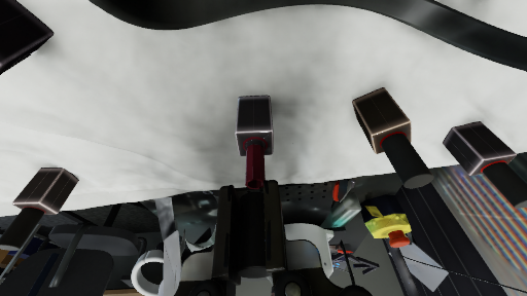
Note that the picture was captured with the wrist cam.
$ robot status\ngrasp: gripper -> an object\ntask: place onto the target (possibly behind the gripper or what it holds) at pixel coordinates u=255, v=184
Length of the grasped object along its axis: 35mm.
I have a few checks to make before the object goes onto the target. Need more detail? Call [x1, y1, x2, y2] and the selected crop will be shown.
[200, 116, 380, 296]
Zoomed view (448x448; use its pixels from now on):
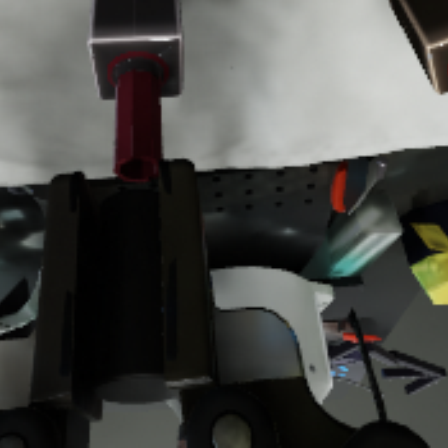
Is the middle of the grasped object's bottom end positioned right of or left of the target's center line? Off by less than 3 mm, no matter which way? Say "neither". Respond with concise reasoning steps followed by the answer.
Leading end at (137, 209), target at (138, 169)
Gap along the axis ≈ 15.3 mm
Pushed straight on, it lands at (136, 150)
Its miss has a component of 1.1 px left
Scale that way ≈ 4.12 px/mm
Offset = 1.1 / 4.12 = 0.3 mm
=> neither
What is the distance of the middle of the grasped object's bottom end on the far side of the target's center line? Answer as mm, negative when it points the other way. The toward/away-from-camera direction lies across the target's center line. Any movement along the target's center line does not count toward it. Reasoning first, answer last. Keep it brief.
Leading end at (137, 209), target at (138, 169)
Gap along the axis ≈ 15.3 mm
Pushed straight on, it lands at (136, 150)
Its miss has a component of 18.9 px toward the camera
Scale that way ≈ 2.25 px/mm
Offset = 18.9 / 2.25 = 8.4 mm
=> -8.4
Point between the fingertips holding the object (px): (130, 196)
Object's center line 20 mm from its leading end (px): (139, 302)
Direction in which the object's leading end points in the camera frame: [-0.04, -0.70, 0.71]
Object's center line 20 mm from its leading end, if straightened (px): (139, 305)
